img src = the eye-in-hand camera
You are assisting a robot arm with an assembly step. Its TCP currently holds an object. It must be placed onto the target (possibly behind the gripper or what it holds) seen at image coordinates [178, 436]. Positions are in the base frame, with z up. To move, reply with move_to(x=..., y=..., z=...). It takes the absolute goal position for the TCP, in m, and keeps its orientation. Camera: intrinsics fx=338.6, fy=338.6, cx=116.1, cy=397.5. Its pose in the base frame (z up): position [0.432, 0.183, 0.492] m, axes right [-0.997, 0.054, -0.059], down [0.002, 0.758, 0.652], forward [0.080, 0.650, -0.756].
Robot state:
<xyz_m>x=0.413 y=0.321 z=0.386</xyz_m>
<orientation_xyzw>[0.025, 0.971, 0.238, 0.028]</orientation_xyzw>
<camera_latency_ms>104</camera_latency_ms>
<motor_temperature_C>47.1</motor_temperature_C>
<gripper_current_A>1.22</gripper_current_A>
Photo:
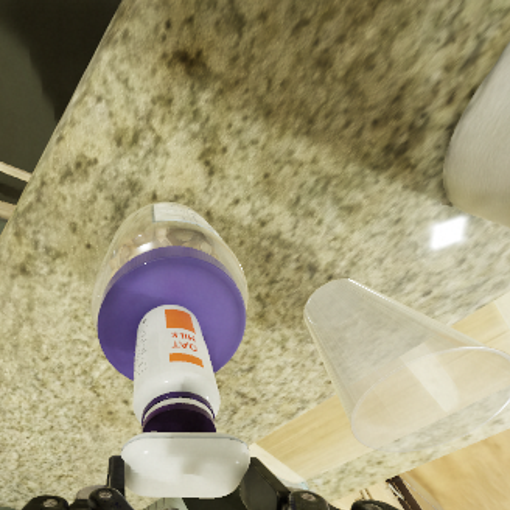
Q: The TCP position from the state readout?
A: x=0.413 y=0.321 z=0.386

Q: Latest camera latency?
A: 104 ms

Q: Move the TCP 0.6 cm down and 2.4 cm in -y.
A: move_to(x=0.413, y=0.297, z=0.380)
